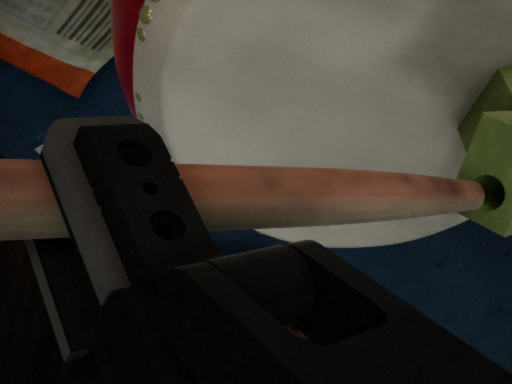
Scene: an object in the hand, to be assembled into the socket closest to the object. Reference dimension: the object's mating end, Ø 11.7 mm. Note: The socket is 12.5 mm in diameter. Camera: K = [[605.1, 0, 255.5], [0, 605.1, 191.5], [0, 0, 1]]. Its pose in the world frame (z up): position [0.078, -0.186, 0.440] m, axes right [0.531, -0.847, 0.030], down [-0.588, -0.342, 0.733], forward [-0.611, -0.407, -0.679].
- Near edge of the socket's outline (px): (504, 188)
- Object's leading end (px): (475, 195)
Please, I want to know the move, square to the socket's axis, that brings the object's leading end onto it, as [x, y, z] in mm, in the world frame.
[-0.1, -0.1, 0.2]
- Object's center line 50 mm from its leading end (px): (366, 196)
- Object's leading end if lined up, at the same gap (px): (475, 196)
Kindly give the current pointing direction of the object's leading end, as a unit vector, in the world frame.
[0.09, -0.93, -0.36]
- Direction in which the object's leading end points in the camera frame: [0.82, 0.00, 0.57]
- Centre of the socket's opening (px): (486, 193)
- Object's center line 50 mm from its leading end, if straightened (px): (394, 217)
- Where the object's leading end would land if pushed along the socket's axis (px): (486, 192)
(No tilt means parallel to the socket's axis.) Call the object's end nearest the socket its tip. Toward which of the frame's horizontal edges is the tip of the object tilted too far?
Toward the bottom edge
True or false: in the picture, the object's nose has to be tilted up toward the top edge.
True
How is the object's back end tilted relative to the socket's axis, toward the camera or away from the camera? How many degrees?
Away, 9°
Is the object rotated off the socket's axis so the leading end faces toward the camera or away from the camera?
Toward
